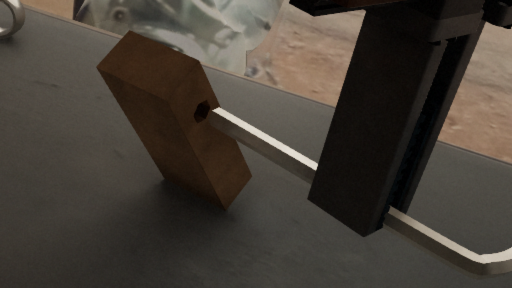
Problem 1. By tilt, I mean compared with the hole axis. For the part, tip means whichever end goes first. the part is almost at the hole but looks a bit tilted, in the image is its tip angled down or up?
its tip is angled up.

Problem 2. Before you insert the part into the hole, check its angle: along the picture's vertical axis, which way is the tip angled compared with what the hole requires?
Up

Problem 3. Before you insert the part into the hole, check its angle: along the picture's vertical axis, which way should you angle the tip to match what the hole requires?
Down

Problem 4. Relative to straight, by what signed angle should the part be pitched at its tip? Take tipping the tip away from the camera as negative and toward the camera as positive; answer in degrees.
+2°
